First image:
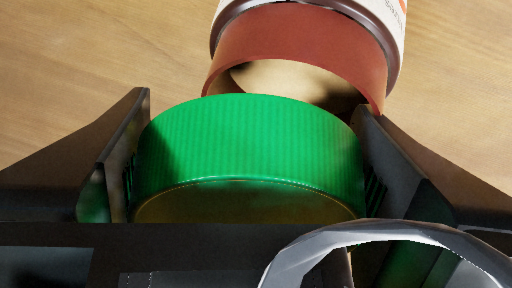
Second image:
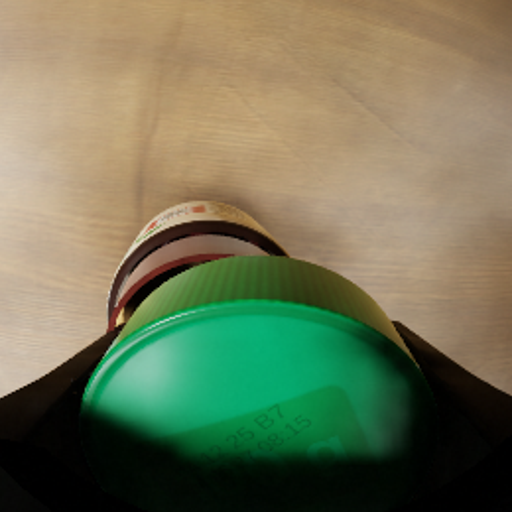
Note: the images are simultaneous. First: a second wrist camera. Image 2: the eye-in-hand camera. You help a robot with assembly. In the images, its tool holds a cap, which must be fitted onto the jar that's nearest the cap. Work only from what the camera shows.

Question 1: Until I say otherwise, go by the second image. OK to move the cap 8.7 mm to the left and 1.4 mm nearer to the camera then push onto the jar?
No. Swing the cap's back end 11° to the right, pivoting on its leading end. Then make that move, and guide it straight on.
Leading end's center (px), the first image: [249, 160]
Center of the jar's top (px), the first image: [288, 118]
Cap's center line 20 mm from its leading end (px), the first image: [247, 220]
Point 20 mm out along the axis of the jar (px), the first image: [276, 170]
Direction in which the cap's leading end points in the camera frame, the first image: [0.03, -0.84, 0.54]
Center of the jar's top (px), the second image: [215, 360]
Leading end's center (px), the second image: [259, 396]
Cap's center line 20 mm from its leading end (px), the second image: [258, 455]
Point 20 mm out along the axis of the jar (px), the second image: [221, 402]
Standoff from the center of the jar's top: 18.7 mm
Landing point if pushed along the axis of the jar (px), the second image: [247, 357]
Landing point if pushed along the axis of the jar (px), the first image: [262, 112]
